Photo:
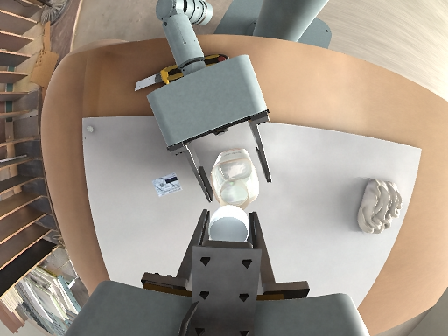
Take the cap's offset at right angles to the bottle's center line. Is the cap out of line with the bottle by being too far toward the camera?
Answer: No

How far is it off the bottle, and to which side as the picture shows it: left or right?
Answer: 4.4 mm to the left
